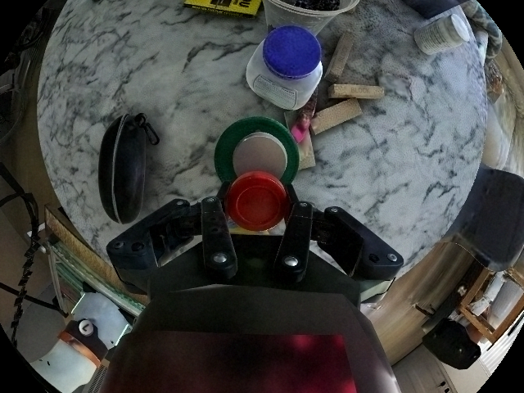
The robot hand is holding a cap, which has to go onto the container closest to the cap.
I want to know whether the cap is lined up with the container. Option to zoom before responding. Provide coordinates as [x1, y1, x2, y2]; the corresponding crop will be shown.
[150, 120, 350, 320]
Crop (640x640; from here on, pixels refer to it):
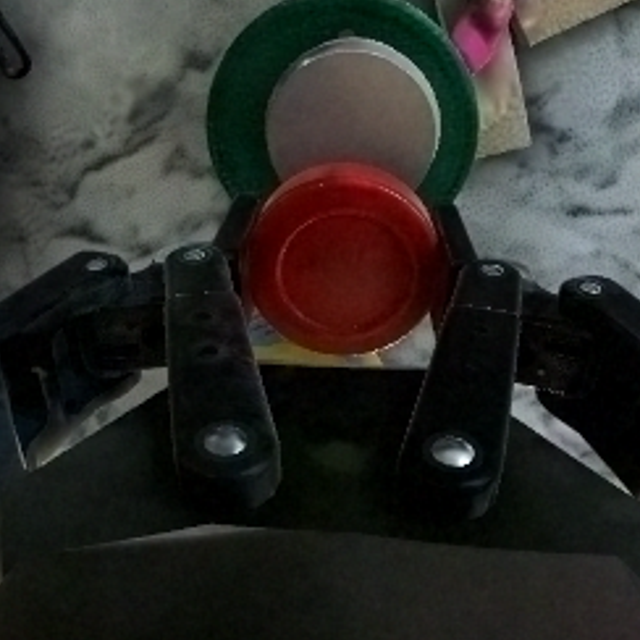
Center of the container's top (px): (351, 136)
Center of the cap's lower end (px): (344, 250)
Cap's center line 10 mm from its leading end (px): (343, 268)
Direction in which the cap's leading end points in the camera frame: [0.00, -0.39, 0.92]

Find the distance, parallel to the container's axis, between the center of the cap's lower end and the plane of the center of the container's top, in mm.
Hard to tell when looking along the axis: probably 0 to 8 mm. A side view would help.
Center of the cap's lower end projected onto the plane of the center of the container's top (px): (344, 247)
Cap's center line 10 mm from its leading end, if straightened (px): (343, 264)

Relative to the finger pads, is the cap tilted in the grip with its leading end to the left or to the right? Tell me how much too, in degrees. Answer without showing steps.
Right, 1°

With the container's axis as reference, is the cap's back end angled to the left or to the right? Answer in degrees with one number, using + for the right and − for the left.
0

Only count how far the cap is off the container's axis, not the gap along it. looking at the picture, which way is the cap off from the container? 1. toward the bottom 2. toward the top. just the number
1

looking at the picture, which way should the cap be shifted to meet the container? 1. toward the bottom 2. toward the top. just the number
2

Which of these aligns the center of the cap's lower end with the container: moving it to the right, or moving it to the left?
Right

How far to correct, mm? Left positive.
-1.8 mm

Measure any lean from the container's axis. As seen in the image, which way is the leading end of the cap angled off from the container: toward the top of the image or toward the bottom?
top
